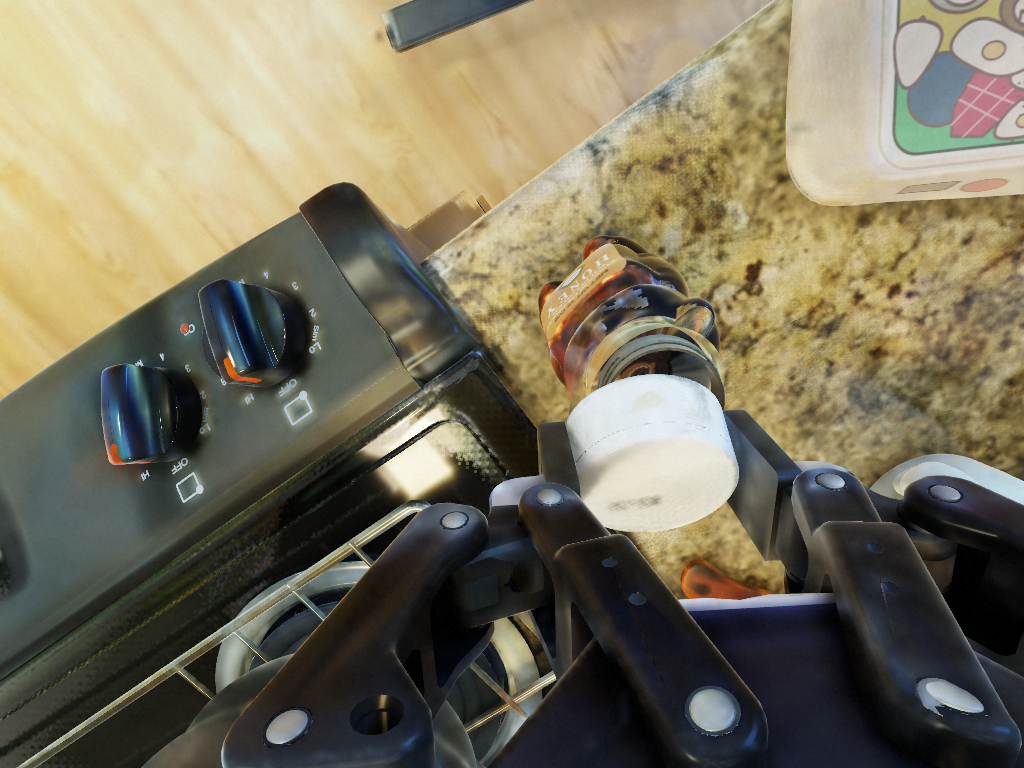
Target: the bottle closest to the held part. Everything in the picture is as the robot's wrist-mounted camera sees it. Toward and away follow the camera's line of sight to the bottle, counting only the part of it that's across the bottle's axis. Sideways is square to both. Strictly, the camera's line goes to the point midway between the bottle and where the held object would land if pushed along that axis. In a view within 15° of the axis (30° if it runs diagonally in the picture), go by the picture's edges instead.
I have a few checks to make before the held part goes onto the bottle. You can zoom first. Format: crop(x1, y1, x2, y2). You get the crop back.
crop(510, 260, 830, 580)
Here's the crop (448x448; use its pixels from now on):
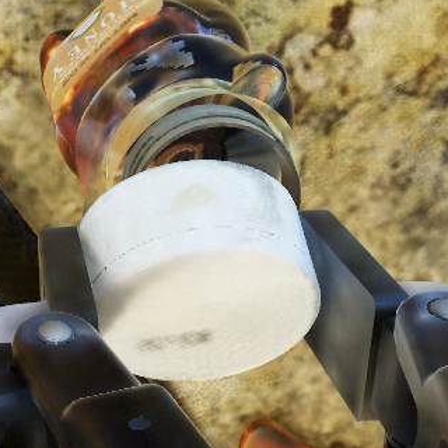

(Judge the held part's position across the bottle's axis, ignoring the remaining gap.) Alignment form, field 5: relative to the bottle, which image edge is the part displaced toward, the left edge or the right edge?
Left edge

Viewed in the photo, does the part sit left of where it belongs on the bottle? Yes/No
Yes

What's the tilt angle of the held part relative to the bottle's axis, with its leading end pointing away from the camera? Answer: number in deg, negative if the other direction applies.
-24

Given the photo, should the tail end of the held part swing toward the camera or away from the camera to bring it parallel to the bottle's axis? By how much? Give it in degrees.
Toward, 24°

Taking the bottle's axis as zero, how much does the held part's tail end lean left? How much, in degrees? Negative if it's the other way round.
+11
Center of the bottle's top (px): (215, 203)
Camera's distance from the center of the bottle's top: 18.0 cm
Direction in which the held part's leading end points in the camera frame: [-0.03, -0.71, 0.70]
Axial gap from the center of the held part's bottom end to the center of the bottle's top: 10 mm
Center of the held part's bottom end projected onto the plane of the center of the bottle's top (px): (175, 216)
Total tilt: 26°
